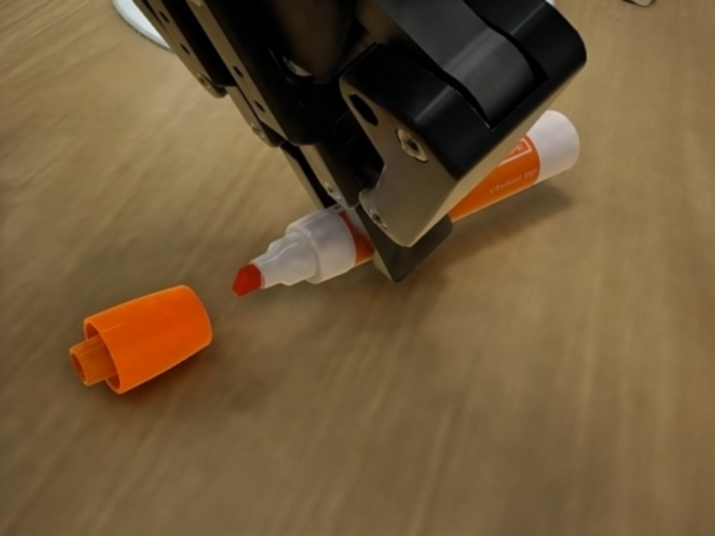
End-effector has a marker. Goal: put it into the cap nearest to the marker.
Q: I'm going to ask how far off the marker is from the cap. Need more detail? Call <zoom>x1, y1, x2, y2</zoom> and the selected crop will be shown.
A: <zoom>140, 190, 330, 380</zoom>
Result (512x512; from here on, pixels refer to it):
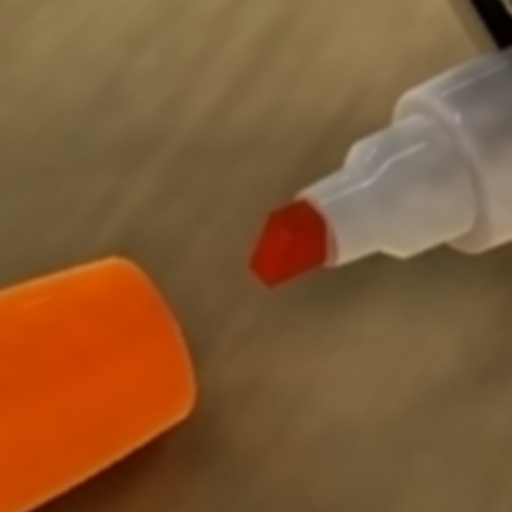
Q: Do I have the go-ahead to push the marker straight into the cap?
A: No. Shift the marker 1.9 mm toward the bottom of the picture and 2.4 mm away from the viewer. Then push it straight in.
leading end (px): [257, 264]
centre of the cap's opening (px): [150, 336]
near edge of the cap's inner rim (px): [173, 326]
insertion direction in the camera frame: [-0.79, 0.37, -0.49]
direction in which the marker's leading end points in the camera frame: [-0.79, 0.38, -0.48]
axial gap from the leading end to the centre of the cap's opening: 10.6 mm
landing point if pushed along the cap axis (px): [150, 312]
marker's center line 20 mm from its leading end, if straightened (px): [446, 181]
